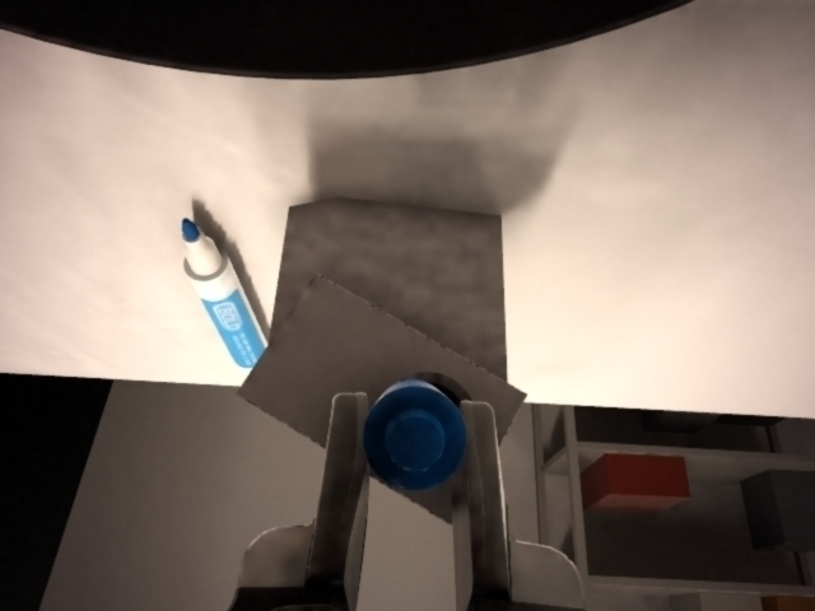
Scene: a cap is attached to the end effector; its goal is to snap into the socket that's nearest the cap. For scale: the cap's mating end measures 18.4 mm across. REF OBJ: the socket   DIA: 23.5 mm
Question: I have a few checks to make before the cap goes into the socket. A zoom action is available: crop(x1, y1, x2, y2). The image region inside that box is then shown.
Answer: crop(280, 270, 510, 500)
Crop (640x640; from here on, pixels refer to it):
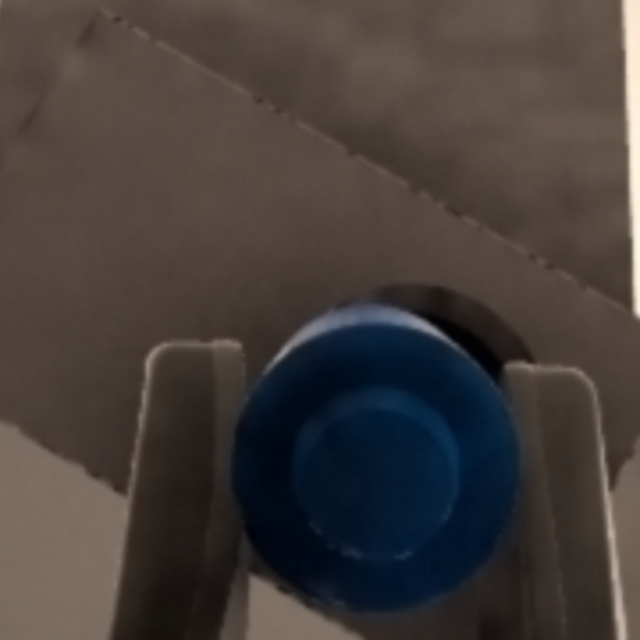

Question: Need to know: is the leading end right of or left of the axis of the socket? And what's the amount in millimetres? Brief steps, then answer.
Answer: Leading end at (369, 410), socket at (412, 418)
Gap along the axis ≈ 14.8 mm
Pushed straight in, it lands at (364, 425)
Its miss has a component of 48.5 px left
Scale that way ≈ 11.55 px/mm
Offset = 48.5 / 11.55 = 4.2 mm
So: 4.2 mm left

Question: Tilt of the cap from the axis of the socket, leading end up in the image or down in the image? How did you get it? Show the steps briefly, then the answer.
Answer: Leading end at (369, 410)
20 mm back along its center line: (374, 458)
If it were straight, that would be at (376, 384)
The difference has a component of 73.5 px down in the image
At about 14.99 px/mm, that's 73.5 / 14.99 = 4.9 mm
Its tail end leans asin(4.9 / 20) = 14° that way, so its leading end points up in the image
So: up

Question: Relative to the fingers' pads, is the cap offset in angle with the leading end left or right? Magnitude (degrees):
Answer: 1° left

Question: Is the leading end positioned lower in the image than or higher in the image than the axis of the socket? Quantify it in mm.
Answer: 0.6 mm lower
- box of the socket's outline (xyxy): [277, 284, 548, 557]
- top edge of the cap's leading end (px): (369, 304)
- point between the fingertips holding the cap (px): (374, 429)
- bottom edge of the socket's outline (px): (414, 557)
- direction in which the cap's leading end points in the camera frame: [-0.01, 0.01, 1.00]
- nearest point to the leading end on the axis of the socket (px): (422, 402)
